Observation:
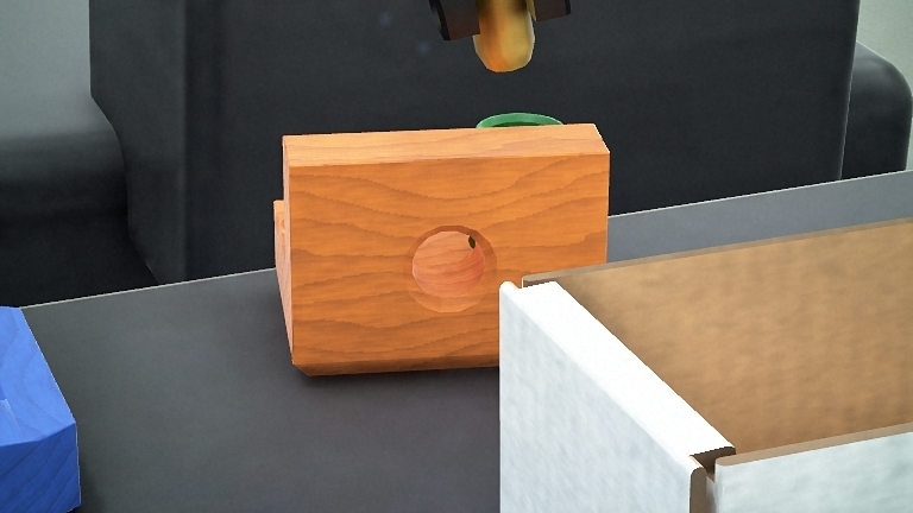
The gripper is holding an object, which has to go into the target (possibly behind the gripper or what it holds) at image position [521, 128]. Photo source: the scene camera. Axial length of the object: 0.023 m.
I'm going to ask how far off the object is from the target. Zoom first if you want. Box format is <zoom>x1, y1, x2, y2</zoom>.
<zoom>400, 0, 630, 230</zoom>
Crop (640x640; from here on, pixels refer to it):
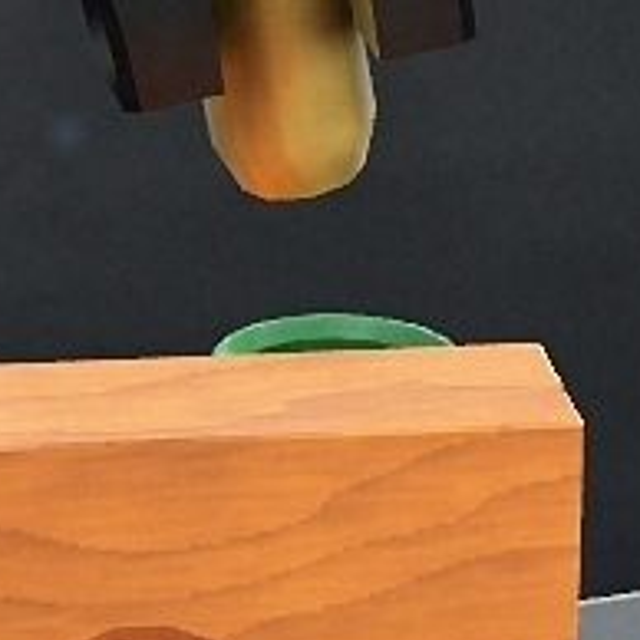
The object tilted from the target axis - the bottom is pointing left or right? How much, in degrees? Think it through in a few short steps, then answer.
Bottom at [303, 179]
10 mm back along its center line: [279, 47]
If it were straight, that would be at [305, 44]
The difference has a component of 26.7 px left
At about 14.2 px/mm, that's 26.7 / 14.2 = 1.9 mm
Its rear end leans asin(1.9 / 10) = 11° that way, so its bottom points right
Answer: Right, 11°
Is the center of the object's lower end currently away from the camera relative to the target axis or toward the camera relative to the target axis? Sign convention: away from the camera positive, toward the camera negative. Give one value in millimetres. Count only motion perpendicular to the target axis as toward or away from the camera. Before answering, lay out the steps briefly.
Bottom at [303, 179], target at [337, 355]
Gap along the axis ≈ 11.9 mm
Pushed straight in, it lands at [301, 337]
Its miss has a component of 18.1 px away from the camera
Scale that way ≈ 4.76 px/mm
Offset = 18.1 / 4.76 = 3.8 mm
Answer: 3.8
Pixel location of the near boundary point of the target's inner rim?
[337, 393]
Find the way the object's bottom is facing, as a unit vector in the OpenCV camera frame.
[0.18, 0.90, 0.40]
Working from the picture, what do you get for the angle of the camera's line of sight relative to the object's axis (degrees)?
71°
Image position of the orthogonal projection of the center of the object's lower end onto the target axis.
[340, 197]
